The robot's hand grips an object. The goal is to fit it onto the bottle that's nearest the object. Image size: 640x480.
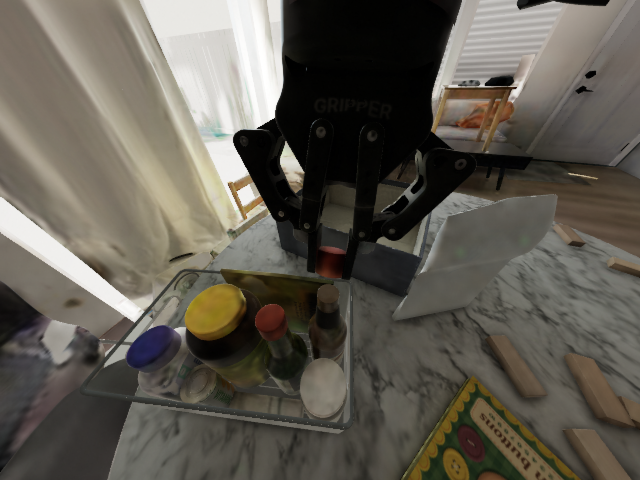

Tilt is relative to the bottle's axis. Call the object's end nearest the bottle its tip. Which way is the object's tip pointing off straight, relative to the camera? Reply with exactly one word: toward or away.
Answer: toward
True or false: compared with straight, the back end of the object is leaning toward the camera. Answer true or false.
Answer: false
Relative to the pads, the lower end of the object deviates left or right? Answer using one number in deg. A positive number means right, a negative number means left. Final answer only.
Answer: -1
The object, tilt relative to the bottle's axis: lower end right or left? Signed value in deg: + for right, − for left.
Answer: -9
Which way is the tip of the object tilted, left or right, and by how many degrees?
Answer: Left, 9 degrees
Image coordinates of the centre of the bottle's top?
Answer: [328, 293]
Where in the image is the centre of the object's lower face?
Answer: [329, 272]
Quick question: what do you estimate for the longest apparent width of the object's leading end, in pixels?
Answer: 30
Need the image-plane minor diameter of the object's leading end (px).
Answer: 10
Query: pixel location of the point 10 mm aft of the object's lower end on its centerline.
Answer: [331, 261]
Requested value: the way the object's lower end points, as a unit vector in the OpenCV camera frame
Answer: [-0.16, 0.97, 0.19]
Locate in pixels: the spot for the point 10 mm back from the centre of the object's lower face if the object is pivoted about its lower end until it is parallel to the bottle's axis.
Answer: [329, 264]
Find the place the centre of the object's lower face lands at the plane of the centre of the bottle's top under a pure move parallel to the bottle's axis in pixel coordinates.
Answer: [329, 293]
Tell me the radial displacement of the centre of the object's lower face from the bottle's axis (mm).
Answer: 0.7
